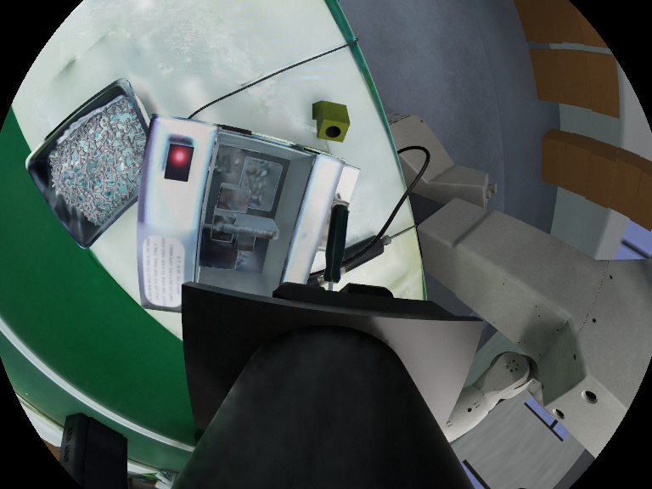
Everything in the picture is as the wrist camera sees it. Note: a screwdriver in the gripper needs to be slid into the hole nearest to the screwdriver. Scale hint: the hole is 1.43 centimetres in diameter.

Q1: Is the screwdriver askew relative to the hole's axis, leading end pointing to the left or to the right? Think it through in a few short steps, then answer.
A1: Leading end at x=340, y=206
50 mm back along its center line: x=332, y=269
If it were straight, that would be at x=345, y=266
The difference has a component of 13.5 px to the left
At about 1.43 px/mm, that's 13.5 / 1.43 = 9.4 mm
Its rear end leans asin(9.4 / 50) = 11° that way, so its leading end points to the right
Final answer: right
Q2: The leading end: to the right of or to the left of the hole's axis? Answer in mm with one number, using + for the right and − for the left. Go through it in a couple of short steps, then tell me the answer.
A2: Leading end at x=340, y=206, hole at x=333, y=132
Gap along the axis ≈ 90.3 mm
Pushed straight in, it lands at x=332, y=134
Its miss has a component of 0.5 px to the left
Scale that way ≈ 0.99 px/mm
Offset = 0.5 / 0.99 = 0.5 mm
Final answer: -0.5
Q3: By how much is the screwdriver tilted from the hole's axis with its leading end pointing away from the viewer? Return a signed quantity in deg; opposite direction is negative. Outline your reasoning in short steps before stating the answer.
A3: Leading end at x=340, y=206
50 mm back along its center line: x=332, y=269
If it were straight, that would be at x=345, y=266
The difference has a component of 3.1 px away from the viewer
At about 0.49 px/mm, that's 3.1 / 0.49 = 6.3 mm
Its rear end leans asin(6.3 / 50) = 7° that way, so its leading end points toward the viewer
Final answer: -7
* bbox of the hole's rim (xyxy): [326, 126, 340, 137]
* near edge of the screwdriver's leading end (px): x=339, y=202
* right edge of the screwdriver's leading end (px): x=347, y=206
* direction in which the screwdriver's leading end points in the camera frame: [0.13, -0.95, 0.29]
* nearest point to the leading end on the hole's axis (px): x=340, y=203
